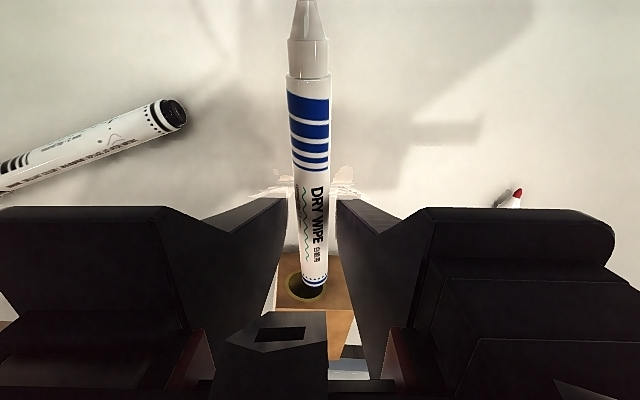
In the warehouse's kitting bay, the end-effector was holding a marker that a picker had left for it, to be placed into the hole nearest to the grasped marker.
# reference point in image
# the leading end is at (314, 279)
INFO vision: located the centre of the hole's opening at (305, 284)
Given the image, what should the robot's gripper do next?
Tilt the marker's back end 8 degrees right and 14 degrees to the far side, pivoting on its leading end. Shift the marker 5 mm left. Then guide it straight in.
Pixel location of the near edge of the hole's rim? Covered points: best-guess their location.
(302, 298)
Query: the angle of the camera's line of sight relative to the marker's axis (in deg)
33 degrees
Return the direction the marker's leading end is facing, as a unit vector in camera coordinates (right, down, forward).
[0.00, 0.78, 0.63]
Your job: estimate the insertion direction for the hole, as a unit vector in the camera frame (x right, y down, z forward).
[-0.17, 0.88, 0.43]
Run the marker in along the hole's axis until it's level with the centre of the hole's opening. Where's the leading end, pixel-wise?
(313, 284)
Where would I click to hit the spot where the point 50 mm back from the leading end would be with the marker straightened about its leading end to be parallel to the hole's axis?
(330, 207)
